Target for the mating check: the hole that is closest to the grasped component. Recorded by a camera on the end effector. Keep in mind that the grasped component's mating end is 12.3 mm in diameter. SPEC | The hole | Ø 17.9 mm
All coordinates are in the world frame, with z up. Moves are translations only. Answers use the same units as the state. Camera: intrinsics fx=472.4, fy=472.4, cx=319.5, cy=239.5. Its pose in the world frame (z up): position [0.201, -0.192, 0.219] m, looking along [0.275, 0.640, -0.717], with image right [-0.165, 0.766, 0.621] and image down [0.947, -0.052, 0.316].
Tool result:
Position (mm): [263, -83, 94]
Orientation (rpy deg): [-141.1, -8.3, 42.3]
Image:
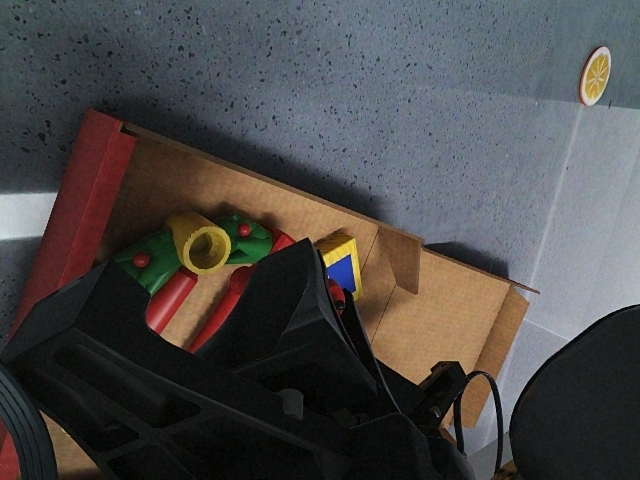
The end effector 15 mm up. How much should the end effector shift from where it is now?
[0, 0, 15]
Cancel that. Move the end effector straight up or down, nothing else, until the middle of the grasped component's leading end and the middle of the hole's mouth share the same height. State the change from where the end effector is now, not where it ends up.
[0, 0, -32]
